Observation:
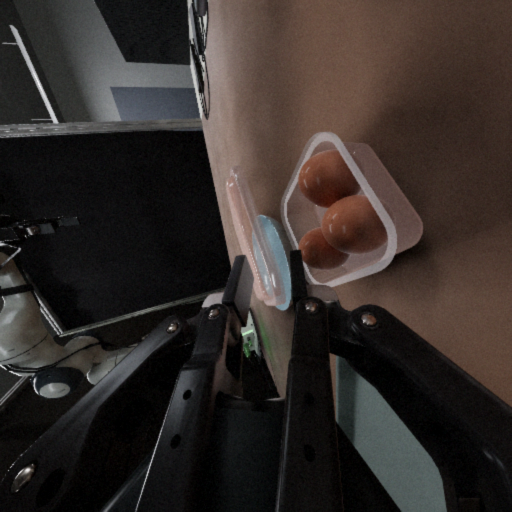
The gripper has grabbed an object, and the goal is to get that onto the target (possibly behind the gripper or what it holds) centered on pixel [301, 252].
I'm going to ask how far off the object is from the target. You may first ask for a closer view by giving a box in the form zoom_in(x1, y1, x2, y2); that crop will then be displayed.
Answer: zoom_in(150, 130, 370, 350)
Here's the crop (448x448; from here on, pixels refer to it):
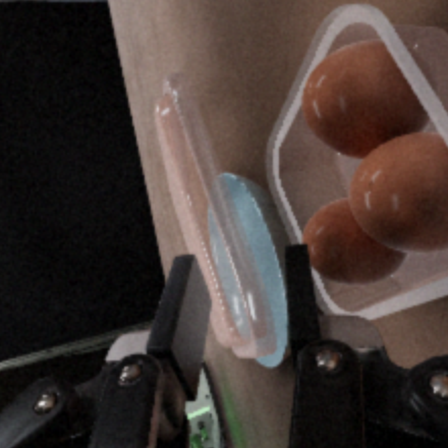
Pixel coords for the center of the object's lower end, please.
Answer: [218, 234]
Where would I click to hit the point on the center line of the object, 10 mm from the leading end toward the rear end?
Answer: [195, 241]
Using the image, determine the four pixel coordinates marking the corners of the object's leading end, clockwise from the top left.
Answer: [173, 38], [290, 353], [245, 355], [188, 185]
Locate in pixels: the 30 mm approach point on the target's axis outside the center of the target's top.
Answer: [243, 264]
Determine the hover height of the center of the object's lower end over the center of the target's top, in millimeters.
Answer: 35.2 mm
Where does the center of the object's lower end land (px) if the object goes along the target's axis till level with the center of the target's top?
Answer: [291, 217]
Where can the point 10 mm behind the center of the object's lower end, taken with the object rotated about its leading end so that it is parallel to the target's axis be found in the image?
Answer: [195, 239]
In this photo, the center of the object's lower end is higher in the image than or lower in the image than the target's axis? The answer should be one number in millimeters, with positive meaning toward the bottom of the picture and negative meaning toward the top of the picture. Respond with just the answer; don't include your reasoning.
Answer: -14.8
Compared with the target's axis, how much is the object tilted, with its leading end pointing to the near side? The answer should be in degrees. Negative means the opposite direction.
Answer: 8
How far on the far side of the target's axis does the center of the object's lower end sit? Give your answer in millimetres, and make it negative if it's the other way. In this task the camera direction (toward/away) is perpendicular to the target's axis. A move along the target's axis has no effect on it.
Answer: 8.3
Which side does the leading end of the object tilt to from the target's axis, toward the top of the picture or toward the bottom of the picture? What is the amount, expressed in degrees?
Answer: up, 4 degrees
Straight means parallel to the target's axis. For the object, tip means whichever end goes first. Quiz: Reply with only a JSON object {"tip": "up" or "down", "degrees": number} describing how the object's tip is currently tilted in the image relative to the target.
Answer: {"tip": "up", "degrees": 4}
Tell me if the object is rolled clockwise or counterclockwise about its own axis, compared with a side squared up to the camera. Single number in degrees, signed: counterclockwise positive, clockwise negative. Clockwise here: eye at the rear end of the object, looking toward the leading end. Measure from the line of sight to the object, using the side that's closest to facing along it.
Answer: 18
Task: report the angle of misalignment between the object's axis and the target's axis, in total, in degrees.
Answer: 9 degrees
